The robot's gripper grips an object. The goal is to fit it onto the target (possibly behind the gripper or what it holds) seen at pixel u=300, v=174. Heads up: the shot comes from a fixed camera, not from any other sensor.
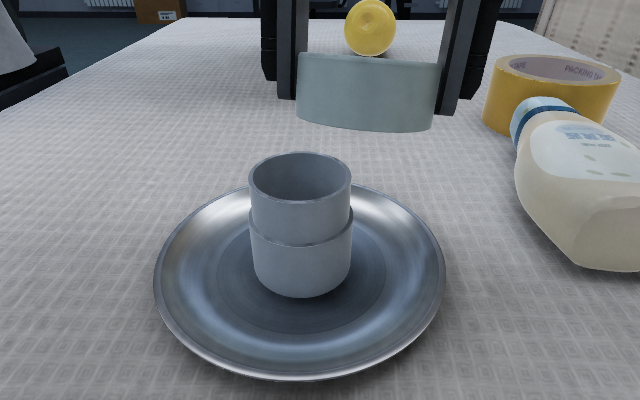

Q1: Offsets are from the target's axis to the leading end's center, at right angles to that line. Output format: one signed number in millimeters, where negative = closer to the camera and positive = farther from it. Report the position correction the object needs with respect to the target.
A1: 6
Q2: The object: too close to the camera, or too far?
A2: Too close
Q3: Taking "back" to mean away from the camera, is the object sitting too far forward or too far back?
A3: too far forward
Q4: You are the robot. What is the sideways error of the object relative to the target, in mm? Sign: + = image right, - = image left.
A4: +25 mm
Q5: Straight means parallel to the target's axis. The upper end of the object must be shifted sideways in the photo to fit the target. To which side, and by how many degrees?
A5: Left, 4°
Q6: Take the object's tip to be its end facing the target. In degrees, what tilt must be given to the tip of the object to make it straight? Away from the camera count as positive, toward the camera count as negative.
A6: +14°
